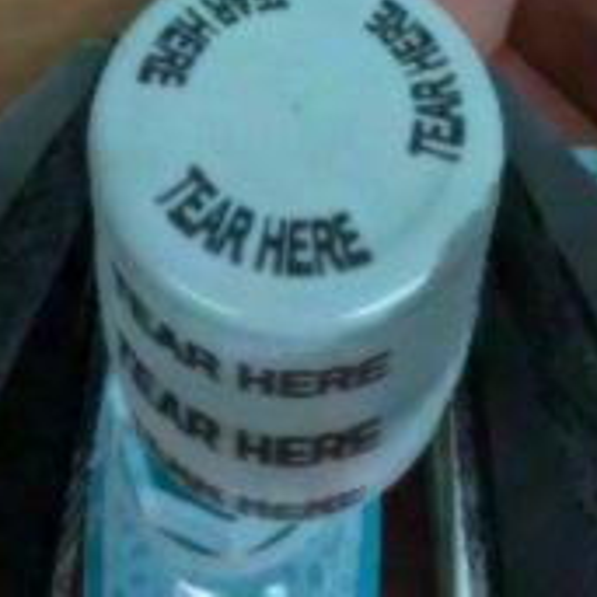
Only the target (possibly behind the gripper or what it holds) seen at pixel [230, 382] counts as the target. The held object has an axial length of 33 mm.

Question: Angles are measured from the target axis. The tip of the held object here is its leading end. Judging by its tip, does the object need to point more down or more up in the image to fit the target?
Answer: up

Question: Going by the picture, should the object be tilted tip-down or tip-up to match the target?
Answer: tip-up

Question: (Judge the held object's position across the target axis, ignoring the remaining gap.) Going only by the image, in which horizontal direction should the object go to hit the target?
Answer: Leftward

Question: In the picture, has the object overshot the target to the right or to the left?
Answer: It has overshot to the right.

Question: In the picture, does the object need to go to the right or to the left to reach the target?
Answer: It needs to go to the left.
